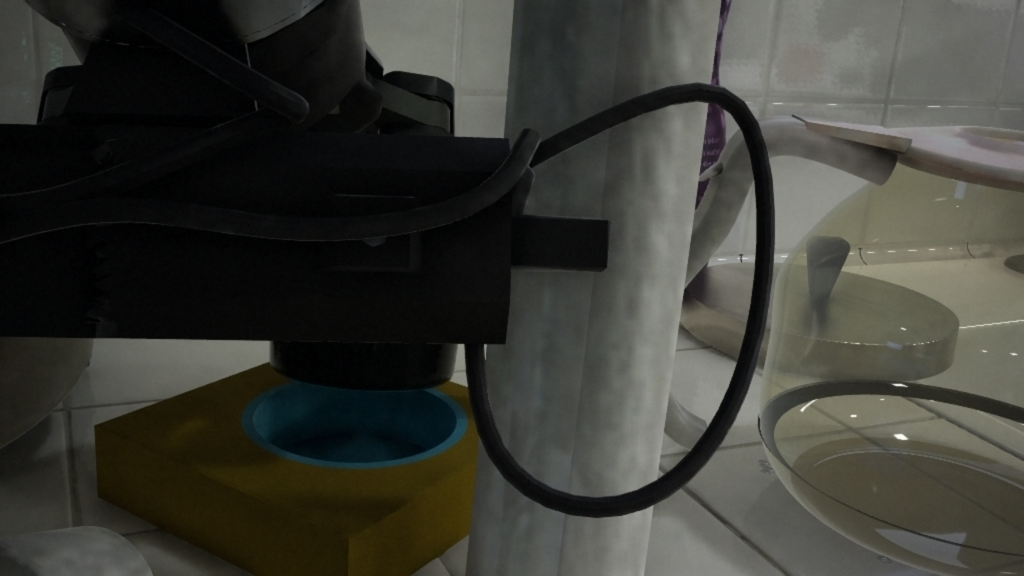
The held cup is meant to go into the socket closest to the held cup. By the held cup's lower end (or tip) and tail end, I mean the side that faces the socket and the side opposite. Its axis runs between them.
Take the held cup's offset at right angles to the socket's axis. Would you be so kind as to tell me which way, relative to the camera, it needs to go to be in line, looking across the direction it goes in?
Toward the camera
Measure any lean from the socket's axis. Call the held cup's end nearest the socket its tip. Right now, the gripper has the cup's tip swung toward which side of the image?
Left
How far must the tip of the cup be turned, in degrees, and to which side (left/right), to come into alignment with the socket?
2 degrees, right
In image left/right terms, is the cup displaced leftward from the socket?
No
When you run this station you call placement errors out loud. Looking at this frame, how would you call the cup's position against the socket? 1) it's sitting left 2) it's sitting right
2
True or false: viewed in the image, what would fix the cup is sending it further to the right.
False
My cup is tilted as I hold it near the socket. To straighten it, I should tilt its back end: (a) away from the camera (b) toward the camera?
b
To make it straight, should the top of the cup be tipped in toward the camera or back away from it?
It should be tipped 11 degrees in toward the camera.
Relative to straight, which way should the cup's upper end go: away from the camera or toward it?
Its upper end should go toward the camera.
